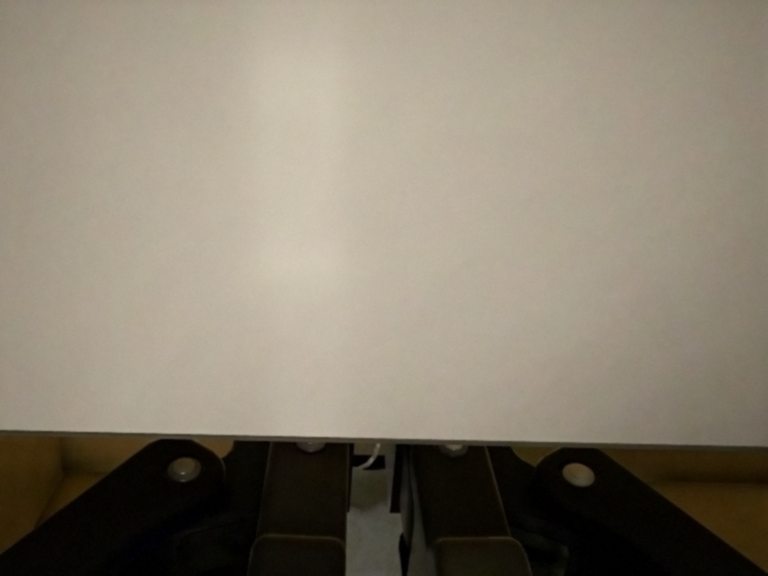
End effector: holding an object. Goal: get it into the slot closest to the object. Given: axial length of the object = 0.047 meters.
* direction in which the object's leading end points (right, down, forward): [-0.07, 0.97, 0.24]
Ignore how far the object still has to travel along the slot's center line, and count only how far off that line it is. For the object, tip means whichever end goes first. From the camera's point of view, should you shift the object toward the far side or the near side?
The far side
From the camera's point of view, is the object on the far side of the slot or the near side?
The near side
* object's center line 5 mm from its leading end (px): (358, 449)
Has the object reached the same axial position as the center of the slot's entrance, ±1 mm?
yes
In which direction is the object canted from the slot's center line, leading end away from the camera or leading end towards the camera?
towards
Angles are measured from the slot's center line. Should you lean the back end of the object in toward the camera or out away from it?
toward
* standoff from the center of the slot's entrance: 1 mm
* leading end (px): (357, 471)
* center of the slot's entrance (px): (357, 462)
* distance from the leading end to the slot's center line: 4 mm
